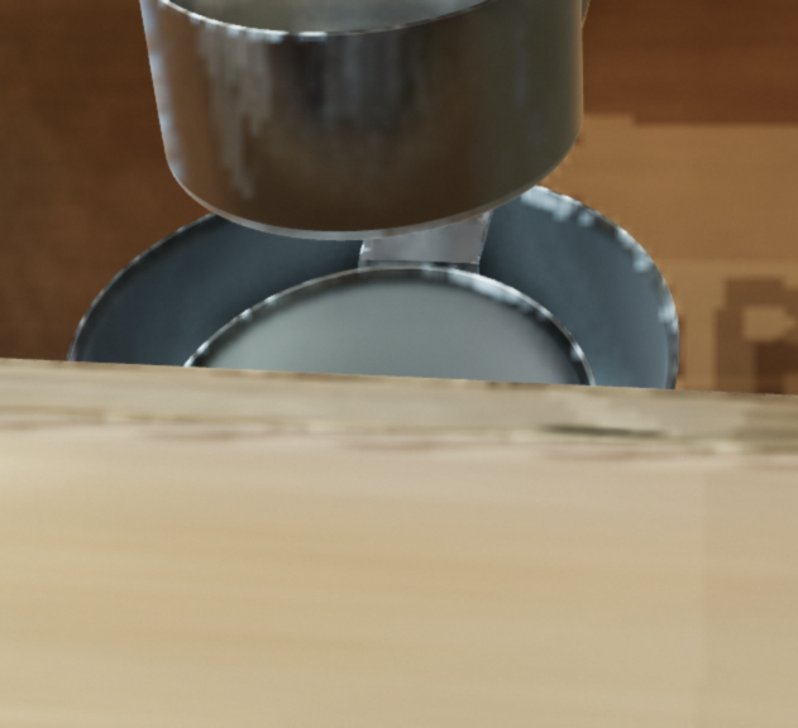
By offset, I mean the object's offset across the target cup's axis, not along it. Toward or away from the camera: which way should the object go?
Away from the camera
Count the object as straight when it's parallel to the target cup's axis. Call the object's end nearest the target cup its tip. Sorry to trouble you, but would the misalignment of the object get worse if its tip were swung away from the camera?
No
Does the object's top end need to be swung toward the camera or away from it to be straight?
The top end needs to be swung toward the camera.
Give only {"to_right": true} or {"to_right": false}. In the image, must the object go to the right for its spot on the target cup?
{"to_right": false}
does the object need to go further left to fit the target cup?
yes
